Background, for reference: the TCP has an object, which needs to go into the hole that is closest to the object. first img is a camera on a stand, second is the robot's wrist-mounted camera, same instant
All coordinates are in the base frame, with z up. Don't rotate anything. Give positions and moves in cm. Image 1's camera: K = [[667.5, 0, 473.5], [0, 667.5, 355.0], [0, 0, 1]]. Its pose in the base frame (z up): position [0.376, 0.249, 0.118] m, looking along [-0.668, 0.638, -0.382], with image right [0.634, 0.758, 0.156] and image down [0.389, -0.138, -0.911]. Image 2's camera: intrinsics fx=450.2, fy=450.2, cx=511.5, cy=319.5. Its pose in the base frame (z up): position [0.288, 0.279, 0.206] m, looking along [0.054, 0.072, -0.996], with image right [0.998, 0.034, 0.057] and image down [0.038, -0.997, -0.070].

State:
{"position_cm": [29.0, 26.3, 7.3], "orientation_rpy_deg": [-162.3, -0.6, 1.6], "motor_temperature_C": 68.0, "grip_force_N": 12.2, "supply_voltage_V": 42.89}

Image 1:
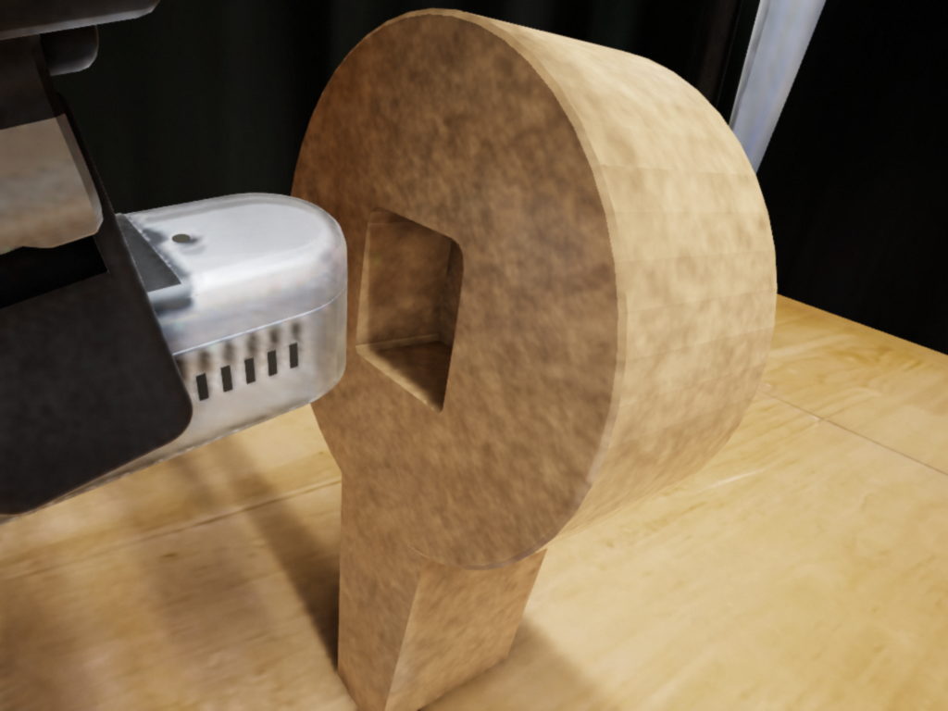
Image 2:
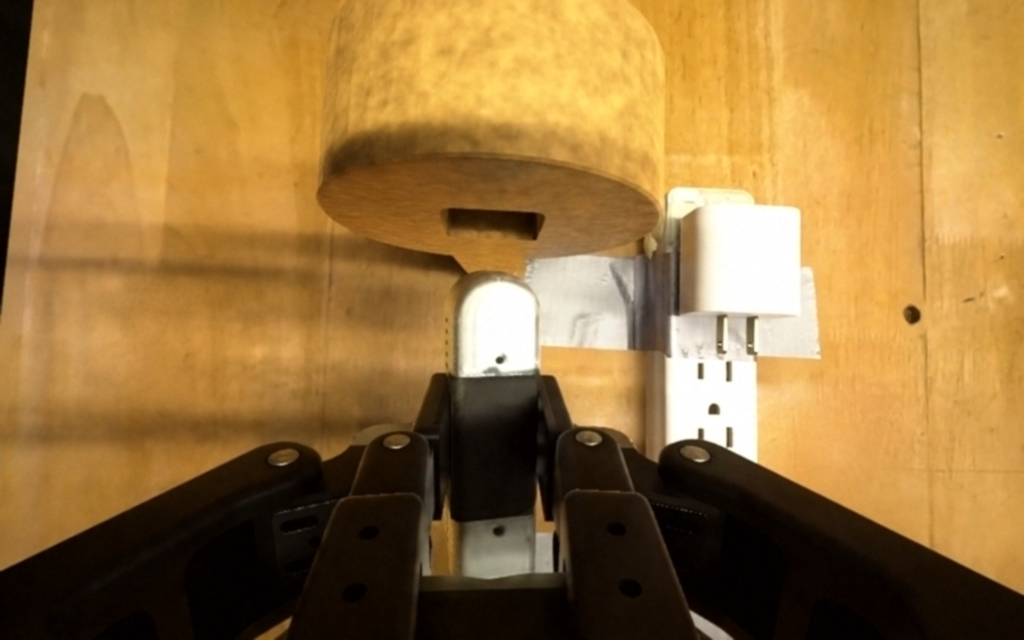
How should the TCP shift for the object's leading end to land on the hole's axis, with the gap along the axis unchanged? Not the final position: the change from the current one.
[0.0, 0.0, -0.5]

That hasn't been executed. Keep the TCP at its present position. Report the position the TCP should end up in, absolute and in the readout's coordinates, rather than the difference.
[29.0, 26.3, 7.3]
